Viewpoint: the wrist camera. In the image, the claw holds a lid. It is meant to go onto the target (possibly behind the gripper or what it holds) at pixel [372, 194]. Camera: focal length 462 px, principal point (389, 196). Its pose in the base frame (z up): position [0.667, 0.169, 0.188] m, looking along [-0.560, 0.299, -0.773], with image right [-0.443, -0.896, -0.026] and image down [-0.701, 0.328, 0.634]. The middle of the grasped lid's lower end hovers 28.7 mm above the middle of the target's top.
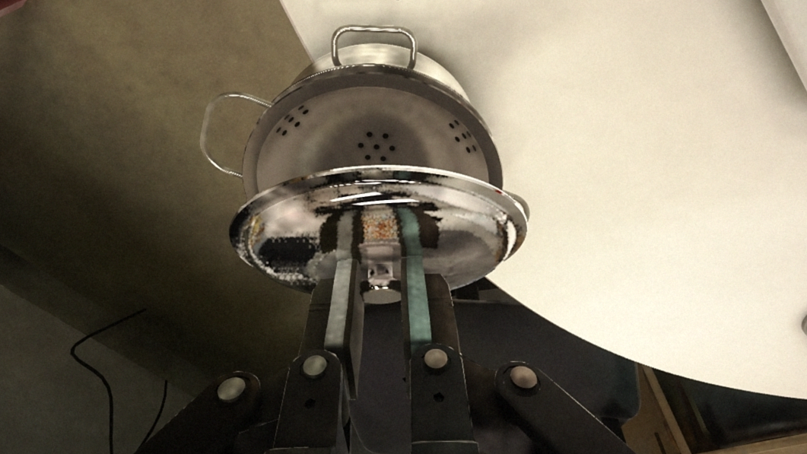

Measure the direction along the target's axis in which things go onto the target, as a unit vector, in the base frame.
[0.00, 0.00, -1.00]

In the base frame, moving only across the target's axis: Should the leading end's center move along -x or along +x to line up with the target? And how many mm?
+x, 0.3 mm

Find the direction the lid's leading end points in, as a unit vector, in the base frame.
[0.35, -0.11, -0.93]

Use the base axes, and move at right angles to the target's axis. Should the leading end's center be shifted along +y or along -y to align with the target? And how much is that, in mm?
+y, 4.4 mm

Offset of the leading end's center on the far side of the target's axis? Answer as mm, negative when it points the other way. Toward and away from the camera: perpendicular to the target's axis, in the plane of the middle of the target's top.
-1.9

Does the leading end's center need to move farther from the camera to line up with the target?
Yes

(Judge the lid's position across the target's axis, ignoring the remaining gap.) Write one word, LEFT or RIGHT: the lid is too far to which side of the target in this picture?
RIGHT

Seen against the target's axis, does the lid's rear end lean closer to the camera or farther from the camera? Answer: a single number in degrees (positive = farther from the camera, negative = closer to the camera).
21

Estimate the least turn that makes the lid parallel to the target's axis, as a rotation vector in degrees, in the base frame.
[6, 20, 0]

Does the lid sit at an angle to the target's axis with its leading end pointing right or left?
Left

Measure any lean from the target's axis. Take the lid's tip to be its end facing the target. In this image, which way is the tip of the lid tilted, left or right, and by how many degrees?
Left, 5 degrees
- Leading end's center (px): (379, 244)
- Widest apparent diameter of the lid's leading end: 298 px
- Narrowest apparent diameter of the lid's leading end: 125 px
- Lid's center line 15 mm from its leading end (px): (380, 286)
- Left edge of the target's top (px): (241, 184)
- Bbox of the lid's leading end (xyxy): [229, 164, 527, 289]
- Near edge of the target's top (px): (380, 72)
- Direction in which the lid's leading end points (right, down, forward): [-0.03, -0.87, 0.49]
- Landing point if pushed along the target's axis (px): (382, 191)
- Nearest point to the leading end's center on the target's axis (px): (367, 247)
